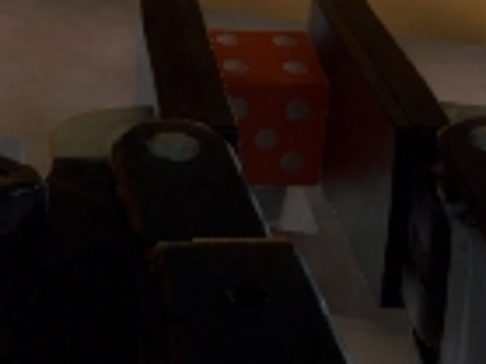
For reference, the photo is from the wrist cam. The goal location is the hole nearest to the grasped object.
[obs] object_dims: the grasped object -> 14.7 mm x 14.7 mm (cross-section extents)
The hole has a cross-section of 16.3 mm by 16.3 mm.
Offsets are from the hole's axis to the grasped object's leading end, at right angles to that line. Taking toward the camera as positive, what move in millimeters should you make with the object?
1.7 mm
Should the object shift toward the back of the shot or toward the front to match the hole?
Toward the front
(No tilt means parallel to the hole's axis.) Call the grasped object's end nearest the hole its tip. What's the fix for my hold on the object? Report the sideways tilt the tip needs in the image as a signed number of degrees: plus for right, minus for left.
-7°
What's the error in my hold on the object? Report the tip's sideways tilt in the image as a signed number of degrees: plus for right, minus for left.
7°
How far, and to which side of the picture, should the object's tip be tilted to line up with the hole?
7° to the left
